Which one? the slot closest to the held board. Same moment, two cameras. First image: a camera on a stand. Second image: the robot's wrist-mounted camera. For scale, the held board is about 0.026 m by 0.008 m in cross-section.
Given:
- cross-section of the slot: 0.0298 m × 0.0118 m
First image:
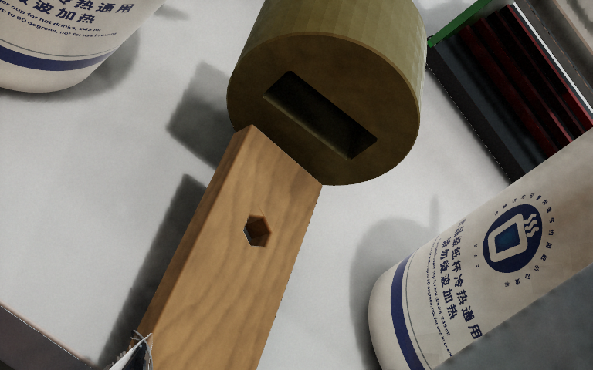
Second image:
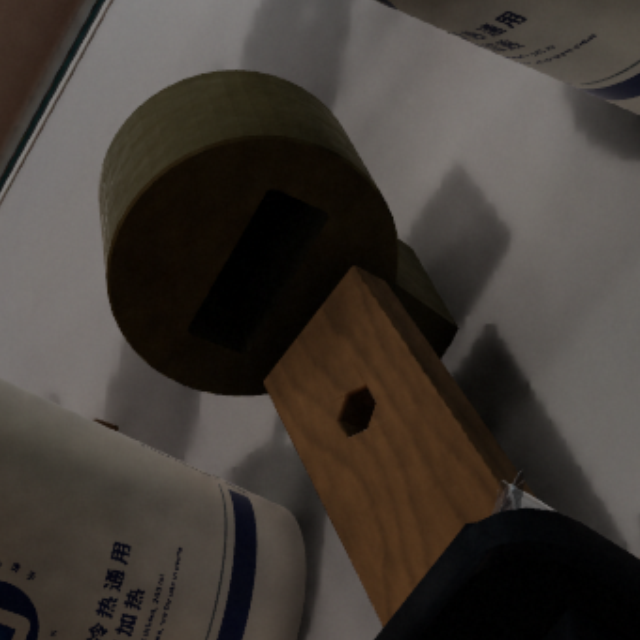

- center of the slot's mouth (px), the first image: (320, 118)
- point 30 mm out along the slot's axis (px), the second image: (288, 367)

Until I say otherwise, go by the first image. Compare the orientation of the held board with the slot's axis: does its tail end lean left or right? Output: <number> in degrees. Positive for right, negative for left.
-4.9

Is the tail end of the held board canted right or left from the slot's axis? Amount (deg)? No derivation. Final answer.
left, 4.9°
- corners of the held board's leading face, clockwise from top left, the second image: (352, 262), (386, 280), (296, 396), (260, 381)

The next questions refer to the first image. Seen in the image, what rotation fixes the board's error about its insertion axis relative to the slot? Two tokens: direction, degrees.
anticlockwise 6.8

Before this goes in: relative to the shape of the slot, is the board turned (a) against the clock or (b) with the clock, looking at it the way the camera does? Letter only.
b
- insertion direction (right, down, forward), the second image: [-0.26, -0.44, 0.86]

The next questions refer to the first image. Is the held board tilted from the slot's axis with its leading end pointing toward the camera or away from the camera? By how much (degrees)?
toward, 8.2°
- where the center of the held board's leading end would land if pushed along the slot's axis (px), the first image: (286, 138)
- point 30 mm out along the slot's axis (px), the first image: (297, 203)
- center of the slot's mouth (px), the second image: (257, 273)

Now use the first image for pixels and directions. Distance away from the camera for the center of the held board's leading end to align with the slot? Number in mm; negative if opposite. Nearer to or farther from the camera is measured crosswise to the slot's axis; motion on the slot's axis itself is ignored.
-10.0

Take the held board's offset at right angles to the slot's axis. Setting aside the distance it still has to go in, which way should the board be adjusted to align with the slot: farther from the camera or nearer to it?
Nearer
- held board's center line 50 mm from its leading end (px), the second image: (444, 536)
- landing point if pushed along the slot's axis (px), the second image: (314, 307)
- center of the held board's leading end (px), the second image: (323, 331)
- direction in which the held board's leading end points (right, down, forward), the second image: [-0.38, -0.51, 0.77]
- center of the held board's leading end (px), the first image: (279, 159)
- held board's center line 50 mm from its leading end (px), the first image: (205, 334)

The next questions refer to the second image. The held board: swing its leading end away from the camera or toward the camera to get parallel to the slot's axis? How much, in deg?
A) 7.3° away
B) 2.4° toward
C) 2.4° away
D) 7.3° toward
A

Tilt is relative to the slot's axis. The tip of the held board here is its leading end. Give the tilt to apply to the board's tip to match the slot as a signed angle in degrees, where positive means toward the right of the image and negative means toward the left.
+6.1°
